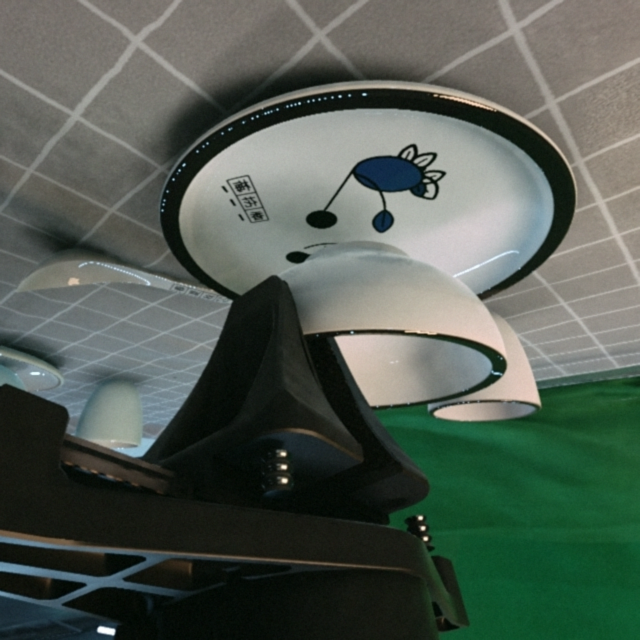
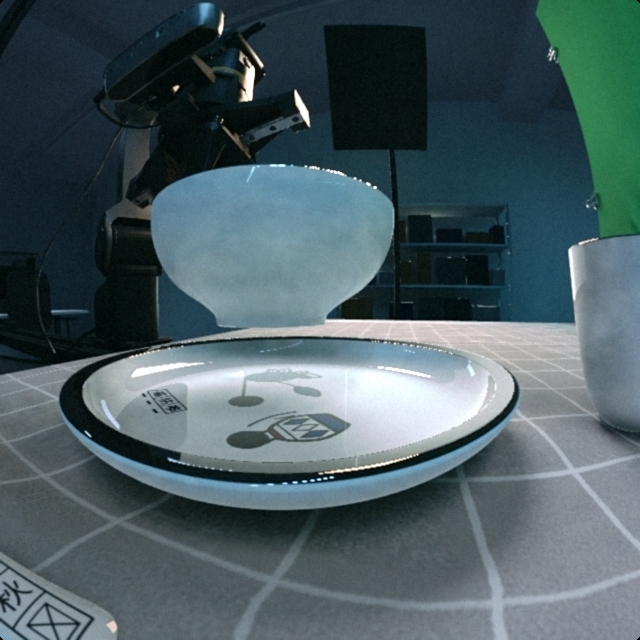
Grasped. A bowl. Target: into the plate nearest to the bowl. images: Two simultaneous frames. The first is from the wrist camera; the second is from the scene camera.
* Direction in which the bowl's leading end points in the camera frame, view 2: [-0.01, 1.00, 0.04]
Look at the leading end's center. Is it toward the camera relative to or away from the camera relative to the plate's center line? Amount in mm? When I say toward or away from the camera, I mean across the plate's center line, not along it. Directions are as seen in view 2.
9.2 mm away
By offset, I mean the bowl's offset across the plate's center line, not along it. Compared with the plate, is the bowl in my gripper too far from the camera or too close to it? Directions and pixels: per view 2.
It's too far from the camera.
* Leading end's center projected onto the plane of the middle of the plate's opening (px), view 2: (271, 357)
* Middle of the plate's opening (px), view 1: (358, 253)
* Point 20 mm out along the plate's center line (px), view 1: (359, 289)
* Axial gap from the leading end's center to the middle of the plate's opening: 15.7 mm
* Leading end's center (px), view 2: (270, 324)
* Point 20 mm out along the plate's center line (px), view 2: (285, 316)
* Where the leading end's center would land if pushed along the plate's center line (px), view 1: (356, 240)
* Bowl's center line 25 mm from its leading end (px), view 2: (271, 271)
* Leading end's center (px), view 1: (356, 270)
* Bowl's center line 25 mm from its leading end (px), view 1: (359, 320)
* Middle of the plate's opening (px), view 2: (286, 361)
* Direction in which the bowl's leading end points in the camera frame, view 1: [-0.01, -0.92, 0.40]
